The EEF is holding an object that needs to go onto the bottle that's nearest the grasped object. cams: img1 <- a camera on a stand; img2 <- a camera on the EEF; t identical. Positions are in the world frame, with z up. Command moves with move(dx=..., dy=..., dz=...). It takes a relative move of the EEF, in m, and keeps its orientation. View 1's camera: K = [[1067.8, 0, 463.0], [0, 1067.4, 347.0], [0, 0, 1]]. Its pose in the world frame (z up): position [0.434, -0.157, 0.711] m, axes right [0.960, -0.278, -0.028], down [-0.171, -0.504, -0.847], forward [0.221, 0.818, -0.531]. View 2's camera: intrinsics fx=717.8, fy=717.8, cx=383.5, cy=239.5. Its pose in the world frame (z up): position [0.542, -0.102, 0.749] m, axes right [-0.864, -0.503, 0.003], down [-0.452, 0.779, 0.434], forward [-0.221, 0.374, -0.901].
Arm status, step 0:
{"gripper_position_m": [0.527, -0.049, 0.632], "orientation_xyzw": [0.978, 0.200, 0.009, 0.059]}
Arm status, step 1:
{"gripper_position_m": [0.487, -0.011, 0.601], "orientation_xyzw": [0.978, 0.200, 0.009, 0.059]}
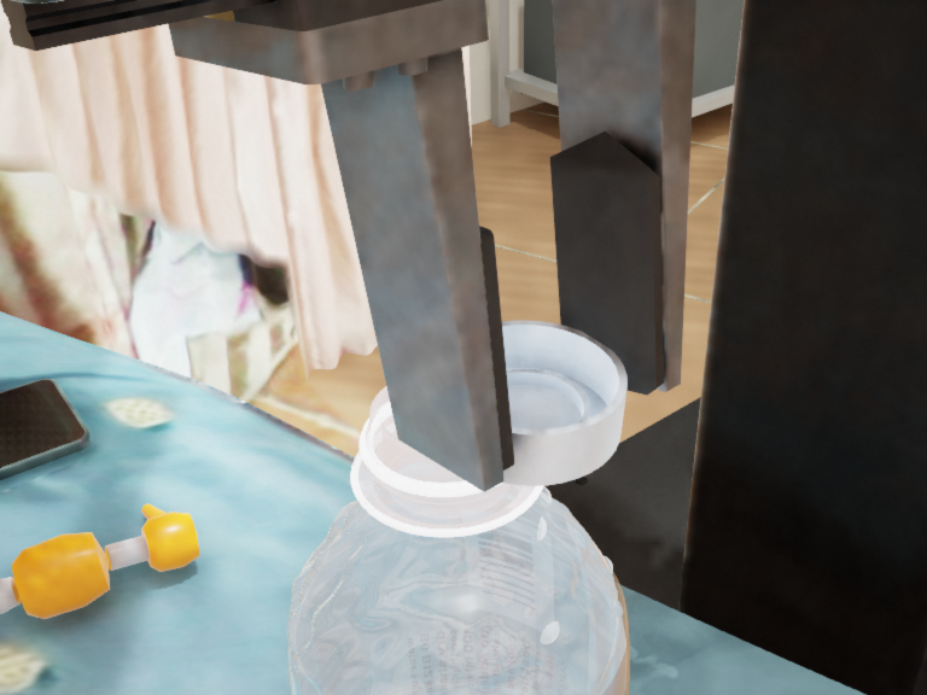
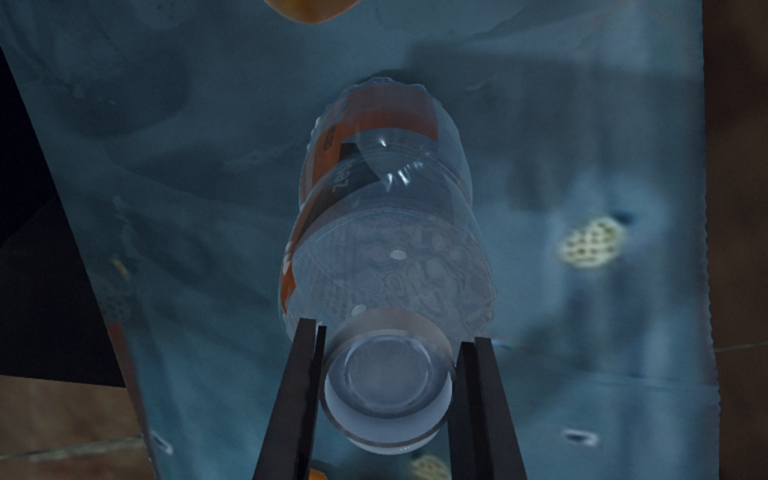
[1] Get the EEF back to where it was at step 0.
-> move(dx=0.040, dy=-0.038, dz=0.031)

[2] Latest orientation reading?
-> [0.978, 0.200, 0.009, 0.059]
